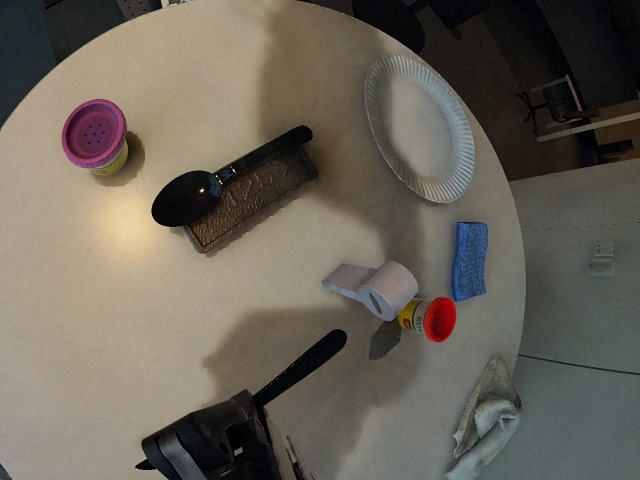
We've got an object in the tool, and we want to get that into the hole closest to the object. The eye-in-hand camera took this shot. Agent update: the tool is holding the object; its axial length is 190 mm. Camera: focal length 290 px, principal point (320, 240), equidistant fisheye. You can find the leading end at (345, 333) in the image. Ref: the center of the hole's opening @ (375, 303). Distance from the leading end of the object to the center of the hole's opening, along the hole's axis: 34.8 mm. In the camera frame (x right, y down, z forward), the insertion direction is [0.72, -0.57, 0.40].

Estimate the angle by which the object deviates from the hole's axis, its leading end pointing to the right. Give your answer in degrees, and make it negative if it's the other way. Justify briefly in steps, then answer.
Leading end at (345, 333)
50 mm back along its center line: (291, 375)
If it were straight, that would be at (295, 379)
The difference has a component of 5.2 px to the left
At about 1.43 px/mm, that's 5.2 / 1.43 = 3.6 mm
Its rear end leans asin(3.6 / 50) = 4° that way, so its leading end points to the right
=> 4

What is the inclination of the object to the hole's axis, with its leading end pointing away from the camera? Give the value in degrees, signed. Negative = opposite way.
0

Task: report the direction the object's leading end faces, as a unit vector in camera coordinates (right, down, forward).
[0.77, -0.52, 0.38]

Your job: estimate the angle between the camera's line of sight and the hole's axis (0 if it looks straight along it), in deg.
67

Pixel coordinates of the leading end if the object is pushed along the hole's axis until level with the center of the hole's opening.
(376, 302)
